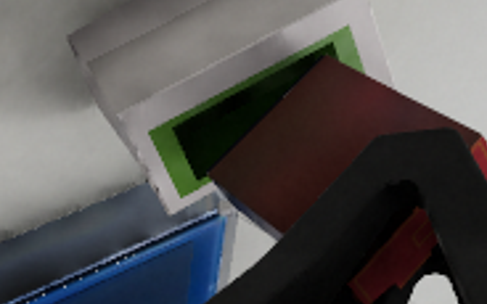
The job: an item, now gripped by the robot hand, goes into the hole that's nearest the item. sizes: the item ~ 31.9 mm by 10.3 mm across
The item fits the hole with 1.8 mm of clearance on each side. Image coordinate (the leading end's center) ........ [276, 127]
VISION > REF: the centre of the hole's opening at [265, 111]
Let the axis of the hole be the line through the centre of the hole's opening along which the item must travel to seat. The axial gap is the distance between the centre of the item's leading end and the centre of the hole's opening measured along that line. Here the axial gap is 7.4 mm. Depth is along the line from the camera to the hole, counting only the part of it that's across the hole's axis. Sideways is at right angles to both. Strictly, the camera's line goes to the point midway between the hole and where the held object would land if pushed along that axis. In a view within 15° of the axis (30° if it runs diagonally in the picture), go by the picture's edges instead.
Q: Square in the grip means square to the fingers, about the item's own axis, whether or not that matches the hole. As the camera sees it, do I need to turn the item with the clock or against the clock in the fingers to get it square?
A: with
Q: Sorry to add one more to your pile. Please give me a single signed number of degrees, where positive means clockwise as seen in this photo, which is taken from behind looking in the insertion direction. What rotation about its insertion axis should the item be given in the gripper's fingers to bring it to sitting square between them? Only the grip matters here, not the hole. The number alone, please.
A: 11.1
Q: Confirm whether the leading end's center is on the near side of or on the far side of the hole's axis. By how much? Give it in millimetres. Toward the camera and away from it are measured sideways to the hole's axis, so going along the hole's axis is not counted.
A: 0.6 mm to the near side
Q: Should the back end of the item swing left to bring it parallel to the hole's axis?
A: yes
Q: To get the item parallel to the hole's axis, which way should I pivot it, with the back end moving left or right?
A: left
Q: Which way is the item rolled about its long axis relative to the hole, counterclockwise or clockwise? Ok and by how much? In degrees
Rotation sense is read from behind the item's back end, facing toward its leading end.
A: 12.5° counterclockwise
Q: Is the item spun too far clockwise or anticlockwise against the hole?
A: anticlockwise
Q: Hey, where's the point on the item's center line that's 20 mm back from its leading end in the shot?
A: [340, 169]
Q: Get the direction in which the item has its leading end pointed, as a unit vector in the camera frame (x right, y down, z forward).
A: [-0.59, -0.29, 0.75]
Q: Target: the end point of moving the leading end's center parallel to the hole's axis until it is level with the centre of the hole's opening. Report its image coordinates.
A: [261, 111]
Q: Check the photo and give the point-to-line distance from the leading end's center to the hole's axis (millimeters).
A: 0.8
